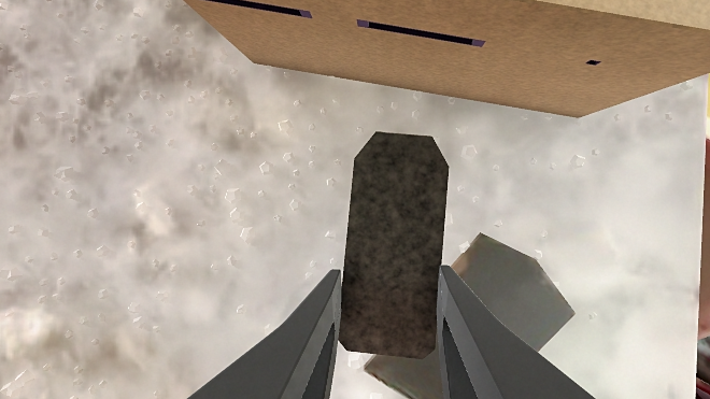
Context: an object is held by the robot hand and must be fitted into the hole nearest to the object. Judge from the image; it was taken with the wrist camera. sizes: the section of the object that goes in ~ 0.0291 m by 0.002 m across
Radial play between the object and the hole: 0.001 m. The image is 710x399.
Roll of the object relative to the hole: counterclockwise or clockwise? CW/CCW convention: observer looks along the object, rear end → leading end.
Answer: Counterclockwise
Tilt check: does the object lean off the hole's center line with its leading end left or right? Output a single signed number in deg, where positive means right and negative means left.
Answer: -5
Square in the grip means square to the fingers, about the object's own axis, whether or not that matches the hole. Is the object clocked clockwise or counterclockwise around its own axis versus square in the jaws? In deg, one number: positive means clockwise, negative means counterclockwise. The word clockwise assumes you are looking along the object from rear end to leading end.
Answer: -3
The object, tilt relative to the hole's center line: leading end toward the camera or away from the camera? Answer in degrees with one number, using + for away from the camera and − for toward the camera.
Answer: -14
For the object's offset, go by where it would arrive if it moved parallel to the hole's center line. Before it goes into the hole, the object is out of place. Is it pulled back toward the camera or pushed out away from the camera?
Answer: Pulled back
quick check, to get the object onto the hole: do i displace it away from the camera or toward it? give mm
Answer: away from the camera, 1.6 mm
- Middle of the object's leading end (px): (404, 134)
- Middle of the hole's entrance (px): (420, 33)
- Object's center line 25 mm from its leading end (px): (396, 218)
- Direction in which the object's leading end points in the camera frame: [0.08, -0.98, -0.19]
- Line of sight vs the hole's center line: 67°
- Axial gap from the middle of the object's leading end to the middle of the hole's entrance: 29.9 mm
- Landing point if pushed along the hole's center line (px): (421, 31)
